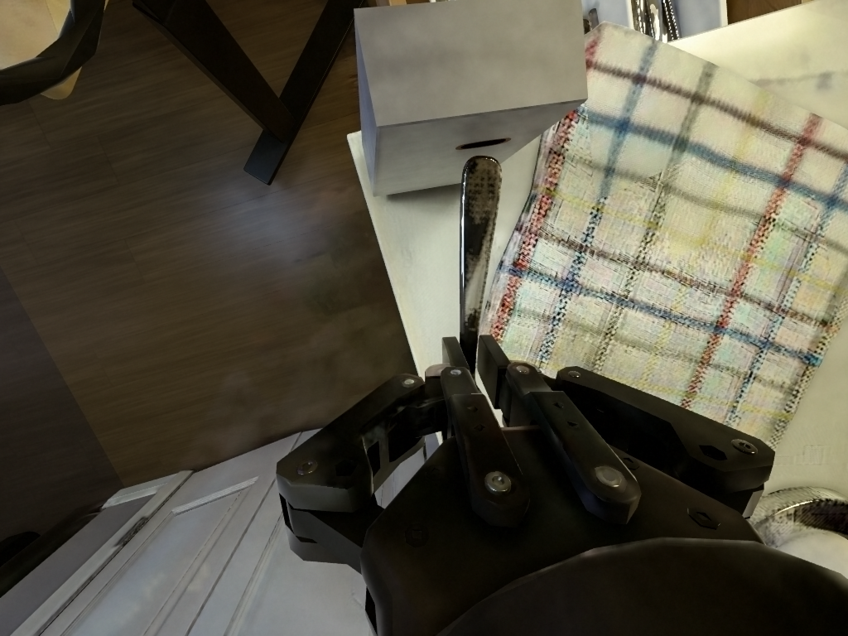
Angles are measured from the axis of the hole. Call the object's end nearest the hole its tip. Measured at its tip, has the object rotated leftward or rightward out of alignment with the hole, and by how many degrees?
Rightward, 13°
